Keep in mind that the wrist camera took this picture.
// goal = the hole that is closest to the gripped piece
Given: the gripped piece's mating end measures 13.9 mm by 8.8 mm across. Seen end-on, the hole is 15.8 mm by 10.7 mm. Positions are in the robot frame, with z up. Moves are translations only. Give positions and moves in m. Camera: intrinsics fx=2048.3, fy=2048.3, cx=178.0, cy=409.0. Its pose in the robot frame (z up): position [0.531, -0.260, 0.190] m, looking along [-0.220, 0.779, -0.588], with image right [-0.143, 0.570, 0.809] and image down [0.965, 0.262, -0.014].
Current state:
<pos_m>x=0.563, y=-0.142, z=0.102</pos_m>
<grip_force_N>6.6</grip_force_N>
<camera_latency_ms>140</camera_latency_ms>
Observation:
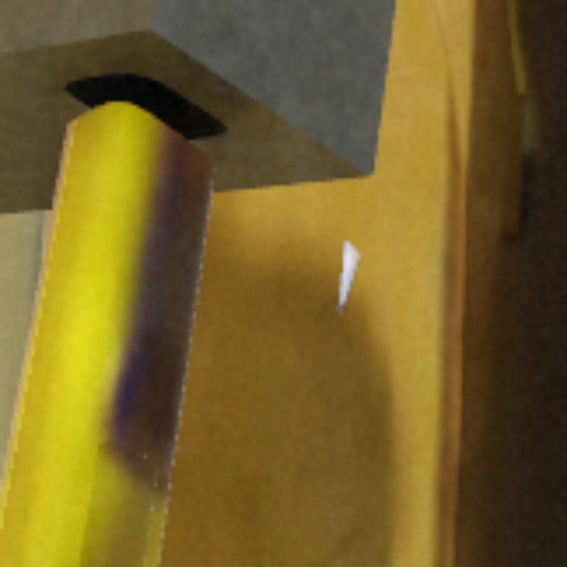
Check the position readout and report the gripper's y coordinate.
-0.142
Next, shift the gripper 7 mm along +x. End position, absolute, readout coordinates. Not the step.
x=0.570, y=-0.142, z=0.102
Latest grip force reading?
6.6 N
